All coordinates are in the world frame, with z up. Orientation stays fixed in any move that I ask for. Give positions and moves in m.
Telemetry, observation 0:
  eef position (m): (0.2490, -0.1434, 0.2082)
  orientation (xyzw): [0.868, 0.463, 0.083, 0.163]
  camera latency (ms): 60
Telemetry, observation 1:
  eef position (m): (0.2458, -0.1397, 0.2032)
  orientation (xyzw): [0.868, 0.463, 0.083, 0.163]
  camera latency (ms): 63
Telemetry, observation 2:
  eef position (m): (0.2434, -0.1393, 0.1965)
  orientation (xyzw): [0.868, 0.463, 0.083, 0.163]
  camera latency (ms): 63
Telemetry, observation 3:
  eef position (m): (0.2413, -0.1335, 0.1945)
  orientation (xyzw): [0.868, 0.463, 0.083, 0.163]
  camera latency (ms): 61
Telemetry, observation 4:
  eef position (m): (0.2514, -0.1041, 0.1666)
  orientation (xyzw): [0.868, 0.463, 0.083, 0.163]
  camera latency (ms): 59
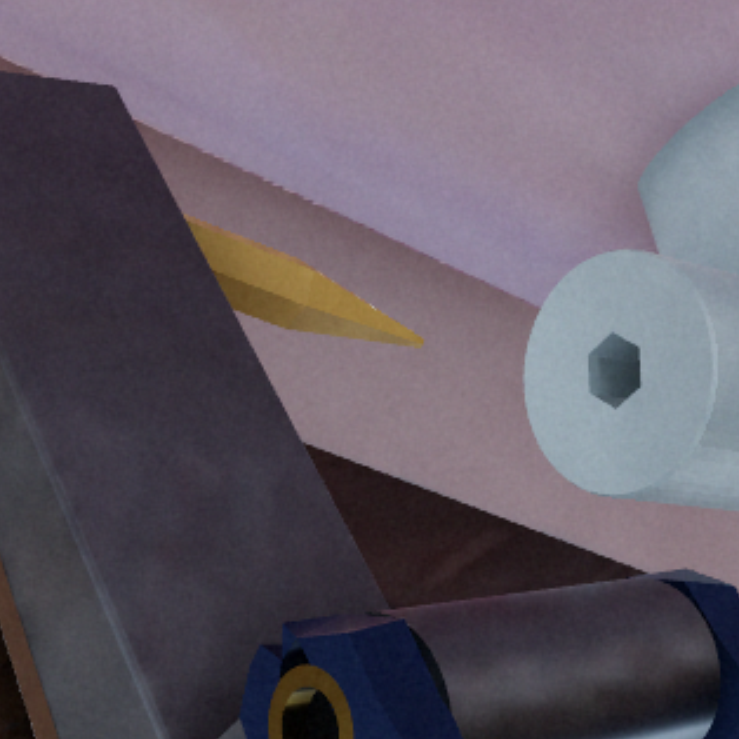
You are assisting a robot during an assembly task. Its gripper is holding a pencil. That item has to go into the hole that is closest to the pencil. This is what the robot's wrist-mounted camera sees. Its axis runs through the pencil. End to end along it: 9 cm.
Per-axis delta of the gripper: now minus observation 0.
(0.0024, 0.0393, -0.0416)
